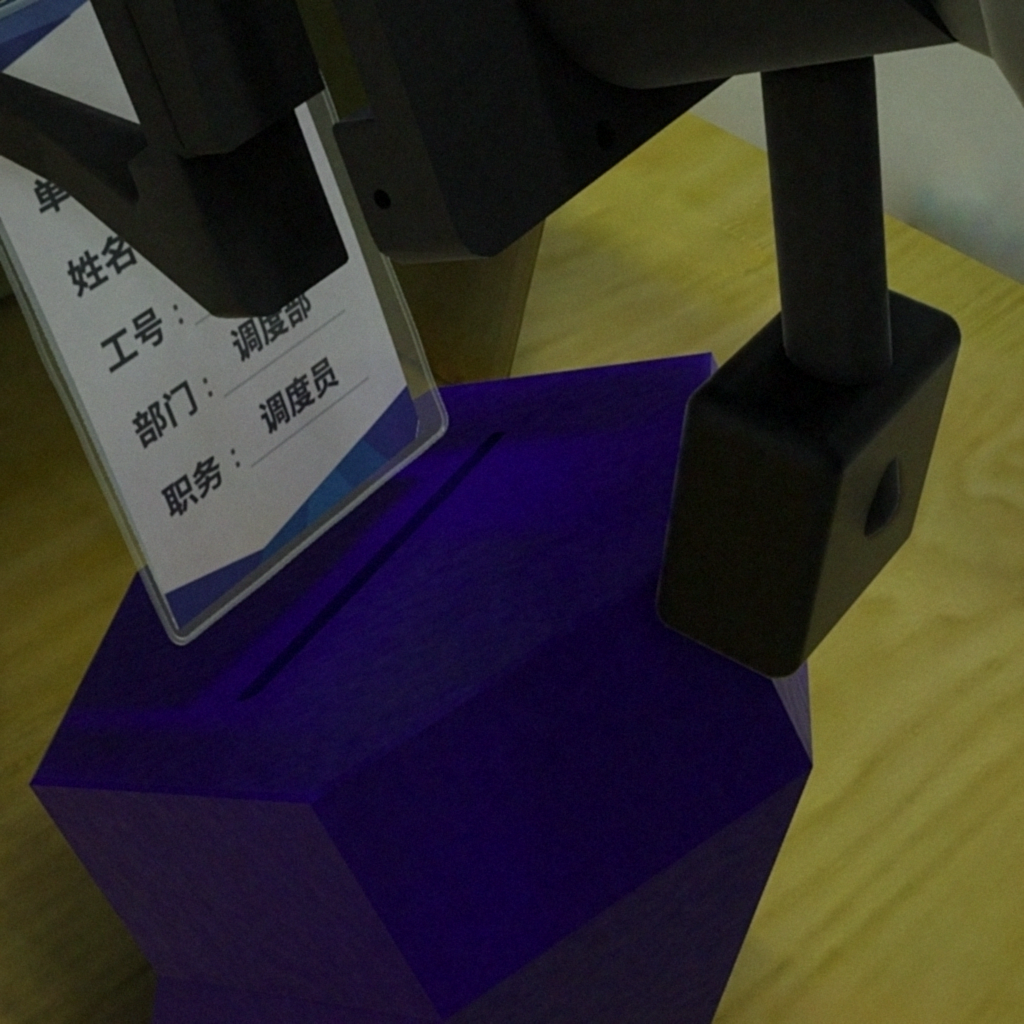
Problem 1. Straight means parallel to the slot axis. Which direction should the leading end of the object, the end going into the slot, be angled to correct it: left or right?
right

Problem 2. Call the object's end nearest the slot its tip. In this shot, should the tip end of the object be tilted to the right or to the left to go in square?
It should be tilted to the right.

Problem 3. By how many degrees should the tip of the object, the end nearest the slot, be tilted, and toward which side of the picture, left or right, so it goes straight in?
7° to the right

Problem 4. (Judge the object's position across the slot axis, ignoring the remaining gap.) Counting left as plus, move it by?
-6.9 mm
